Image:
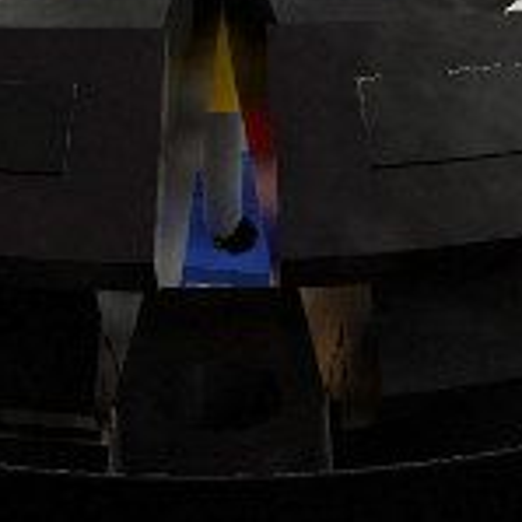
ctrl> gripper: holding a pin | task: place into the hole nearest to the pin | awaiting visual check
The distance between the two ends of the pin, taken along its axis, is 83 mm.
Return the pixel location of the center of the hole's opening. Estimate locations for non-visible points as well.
(235, 235)

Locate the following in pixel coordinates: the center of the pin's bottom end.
(222, 230)

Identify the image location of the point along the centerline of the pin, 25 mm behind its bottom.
(221, 165)

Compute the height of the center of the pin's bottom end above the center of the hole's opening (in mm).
1

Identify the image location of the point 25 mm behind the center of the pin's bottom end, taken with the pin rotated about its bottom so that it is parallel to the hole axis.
(219, 170)

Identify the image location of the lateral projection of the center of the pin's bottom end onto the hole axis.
(234, 233)

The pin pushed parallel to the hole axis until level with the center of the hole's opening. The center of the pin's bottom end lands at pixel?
(222, 232)

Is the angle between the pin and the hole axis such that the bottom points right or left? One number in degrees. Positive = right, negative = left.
-1

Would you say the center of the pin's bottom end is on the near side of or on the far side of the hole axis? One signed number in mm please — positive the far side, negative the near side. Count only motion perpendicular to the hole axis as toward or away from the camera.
1

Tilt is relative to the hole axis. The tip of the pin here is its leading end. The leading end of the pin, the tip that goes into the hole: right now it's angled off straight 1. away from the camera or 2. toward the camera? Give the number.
2

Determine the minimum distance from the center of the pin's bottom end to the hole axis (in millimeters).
3
